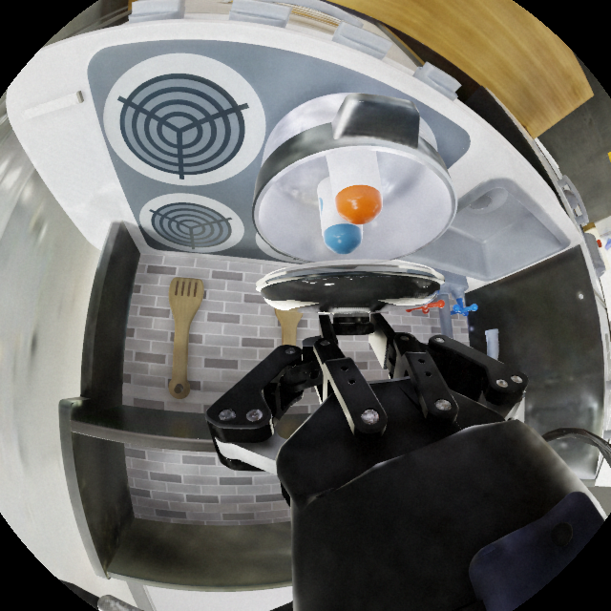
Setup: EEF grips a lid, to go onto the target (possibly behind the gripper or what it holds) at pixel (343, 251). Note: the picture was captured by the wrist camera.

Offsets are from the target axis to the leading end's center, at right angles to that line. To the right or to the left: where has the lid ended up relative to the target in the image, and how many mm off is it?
To the right, 2.9 mm
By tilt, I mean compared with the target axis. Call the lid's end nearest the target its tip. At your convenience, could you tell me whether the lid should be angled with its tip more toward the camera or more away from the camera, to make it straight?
Away
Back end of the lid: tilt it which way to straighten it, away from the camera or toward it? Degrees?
Toward the camera, 11°
